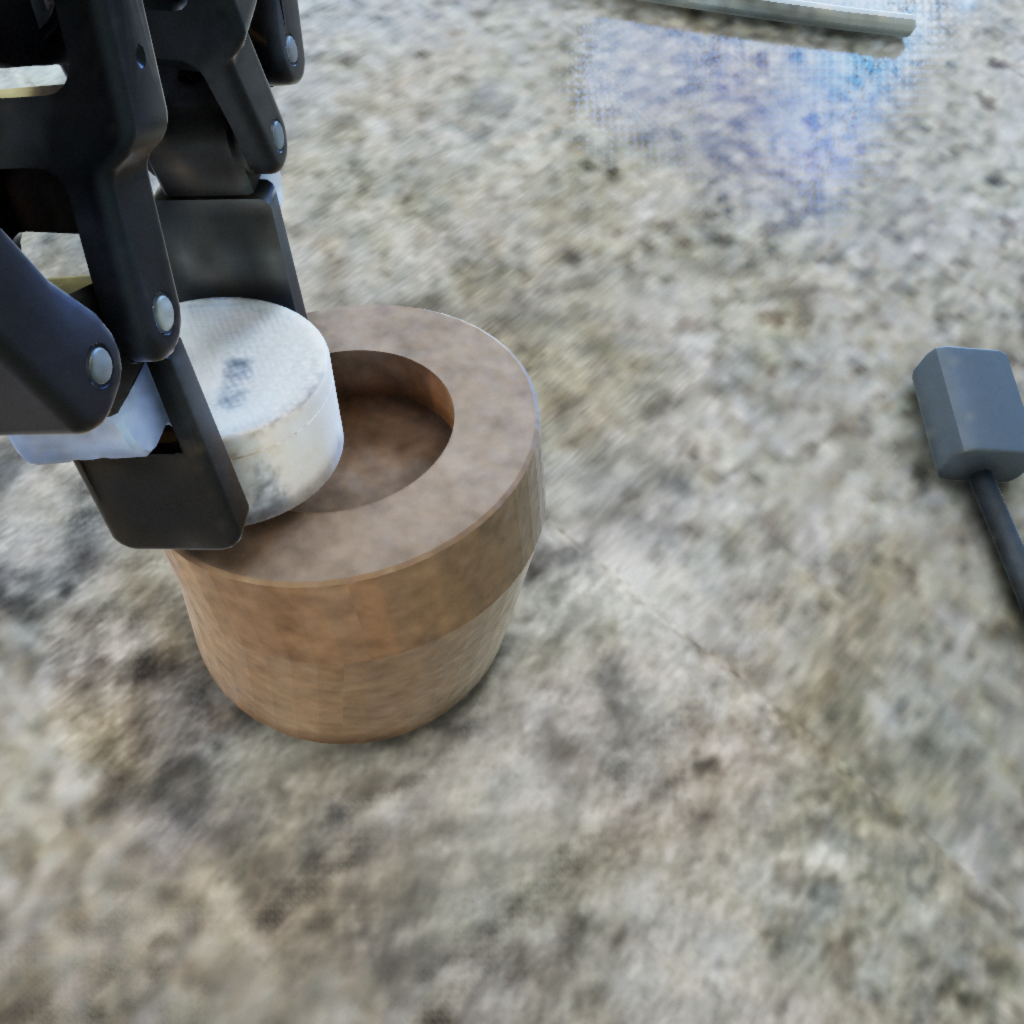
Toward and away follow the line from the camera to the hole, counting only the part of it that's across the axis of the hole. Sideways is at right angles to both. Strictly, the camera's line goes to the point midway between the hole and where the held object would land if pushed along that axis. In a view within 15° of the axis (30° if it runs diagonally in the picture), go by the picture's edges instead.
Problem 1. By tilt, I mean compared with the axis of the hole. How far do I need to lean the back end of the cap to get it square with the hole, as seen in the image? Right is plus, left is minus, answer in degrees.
-6.2°

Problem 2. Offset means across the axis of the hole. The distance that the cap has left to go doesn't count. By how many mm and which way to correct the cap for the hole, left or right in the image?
19.7 mm right

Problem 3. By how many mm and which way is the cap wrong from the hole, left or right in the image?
19.7 mm left

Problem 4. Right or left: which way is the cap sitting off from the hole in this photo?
left
